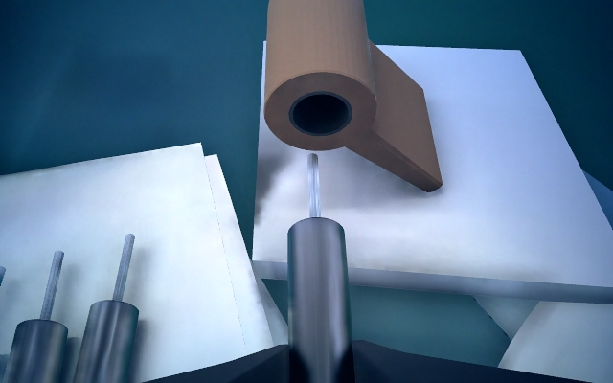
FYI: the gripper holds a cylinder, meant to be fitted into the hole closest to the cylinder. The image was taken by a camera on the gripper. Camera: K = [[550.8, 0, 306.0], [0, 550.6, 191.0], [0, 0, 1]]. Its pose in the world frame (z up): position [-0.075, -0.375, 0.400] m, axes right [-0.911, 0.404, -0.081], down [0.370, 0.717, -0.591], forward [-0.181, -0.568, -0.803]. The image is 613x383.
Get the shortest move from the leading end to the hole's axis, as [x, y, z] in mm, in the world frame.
[-2.7, 1.2, 4.9]
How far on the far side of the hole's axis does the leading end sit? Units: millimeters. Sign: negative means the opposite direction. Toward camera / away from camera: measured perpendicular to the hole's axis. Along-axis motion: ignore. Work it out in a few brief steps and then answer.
Leading end at (312, 155), hole at (320, 114)
Gap along the axis ≈ 11.2 mm
Pushed straight in, it lands at (311, 127)
Its miss has a component of 12.0 px away from the camera
Scale that way ≈ 2.37 px/mm
Offset = 12.0 / 2.37 = 5.1 mm
So: 5.1
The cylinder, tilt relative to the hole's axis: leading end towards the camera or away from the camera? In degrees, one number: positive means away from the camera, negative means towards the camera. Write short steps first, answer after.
Leading end at (312, 155)
50 mm back along its center line: (320, 318)
If it were straight, that would be at (317, 321)
The difference has a component of 3.3 px towards the camera
At about 1.77 px/mm, that's 3.3 / 1.77 = 1.9 mm
Its rear end leans asin(1.9 / 50) = 2° that way, so its leading end points away from the camera
So: 2
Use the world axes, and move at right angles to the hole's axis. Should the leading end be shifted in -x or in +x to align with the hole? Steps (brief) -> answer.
Move right ≈ 2.8 mm, along [-0.92, 0.39, -0.04]
Move away from the camera ≈ -5.0 mm, along [0.04, -0.02, -1.00]
x: 2.8 × -0.92 + -5.0 × 0.04 = -2.8 mm
So: -x
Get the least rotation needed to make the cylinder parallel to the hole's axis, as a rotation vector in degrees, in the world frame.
[-2, 1, -1]
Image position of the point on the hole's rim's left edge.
(292, 115)
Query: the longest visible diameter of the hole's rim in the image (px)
56 px
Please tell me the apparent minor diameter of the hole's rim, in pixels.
39 px
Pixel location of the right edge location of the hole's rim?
(348, 113)
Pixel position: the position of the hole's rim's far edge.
(321, 133)
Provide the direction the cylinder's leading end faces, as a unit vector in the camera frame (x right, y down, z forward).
[-0.03, -0.78, 0.62]
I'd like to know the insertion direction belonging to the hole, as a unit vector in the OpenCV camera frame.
[-0.02, -0.80, 0.59]
